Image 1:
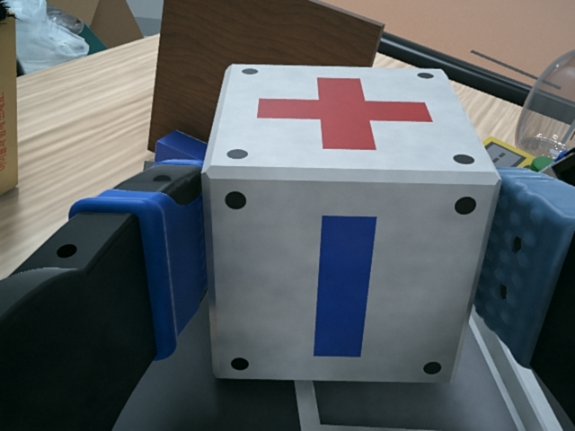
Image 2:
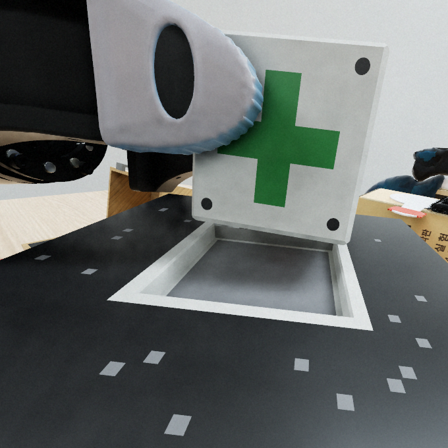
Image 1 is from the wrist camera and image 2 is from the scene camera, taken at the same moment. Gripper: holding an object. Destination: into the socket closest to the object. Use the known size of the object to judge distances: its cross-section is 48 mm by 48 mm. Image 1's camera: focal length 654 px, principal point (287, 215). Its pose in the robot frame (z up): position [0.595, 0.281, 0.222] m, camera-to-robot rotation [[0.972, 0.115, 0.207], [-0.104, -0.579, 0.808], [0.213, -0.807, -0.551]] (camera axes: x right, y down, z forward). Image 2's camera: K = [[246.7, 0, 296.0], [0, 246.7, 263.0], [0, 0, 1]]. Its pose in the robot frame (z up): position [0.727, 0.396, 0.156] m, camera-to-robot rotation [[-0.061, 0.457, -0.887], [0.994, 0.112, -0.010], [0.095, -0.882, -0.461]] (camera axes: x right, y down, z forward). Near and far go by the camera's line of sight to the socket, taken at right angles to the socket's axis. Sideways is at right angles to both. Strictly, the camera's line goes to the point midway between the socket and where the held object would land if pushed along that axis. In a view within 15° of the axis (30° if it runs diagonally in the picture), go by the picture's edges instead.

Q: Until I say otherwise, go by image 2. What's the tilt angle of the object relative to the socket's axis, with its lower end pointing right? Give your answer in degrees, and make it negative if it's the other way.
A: -3
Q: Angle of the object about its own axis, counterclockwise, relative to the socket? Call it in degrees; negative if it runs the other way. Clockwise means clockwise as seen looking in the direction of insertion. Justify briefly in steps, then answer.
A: Across its lower end, its midline runs from (223, 213) to (345, 234)
Matched to the socket, that would run from (220, 214) to (345, 233)
So it's rolled about 7° clockwise
=> -7
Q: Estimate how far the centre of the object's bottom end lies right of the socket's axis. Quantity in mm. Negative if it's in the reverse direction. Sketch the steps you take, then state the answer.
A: Lower end at (282, 223), socket at (263, 257)
Gap along the axis ≈ 5.0 mm
Pushed straight in, it lands at (282, 236)
Its miss has a component of 17.3 px right
Scale that way ≈ 2.82 px/mm
Offset = 17.3 / 2.82 = 6.1 mm
=> 6.1
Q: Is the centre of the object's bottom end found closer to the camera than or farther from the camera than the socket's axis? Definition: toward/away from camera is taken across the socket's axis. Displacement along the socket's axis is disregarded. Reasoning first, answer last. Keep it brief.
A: Image 2: lower end at (282, 223), socket at (263, 257)
Image 1: lower end at (328, 304), socket at (407, 339)
Let g be the gap along the axis, d the offset away from image 2's camera, and s the offset to the right in image 2
s ≈ 6.1 mm
In image 2 it looks 13.0 mm out along the axis: 0.89 g + 0.45 d - 0.02 s = 13.0
In image 1 it looks -19.0 mm across the axis (right is positive): -0.79 d - 0.61 s = -19.0
Solving: g = 5.0 mm, d = 19.3 mm
=> farther
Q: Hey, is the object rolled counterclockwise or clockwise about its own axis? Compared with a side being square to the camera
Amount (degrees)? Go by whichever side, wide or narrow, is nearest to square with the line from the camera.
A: clockwise, 11°
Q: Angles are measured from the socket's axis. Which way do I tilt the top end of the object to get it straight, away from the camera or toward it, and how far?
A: Toward the camera, 11 degrees
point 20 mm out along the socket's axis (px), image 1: (436, 274)
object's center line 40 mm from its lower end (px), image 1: (340, 148)
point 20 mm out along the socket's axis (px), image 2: (265, 193)
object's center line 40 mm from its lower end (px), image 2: (298, 105)
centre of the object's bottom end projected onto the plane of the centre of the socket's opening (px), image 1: (323, 320)
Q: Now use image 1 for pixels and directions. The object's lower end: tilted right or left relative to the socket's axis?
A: right
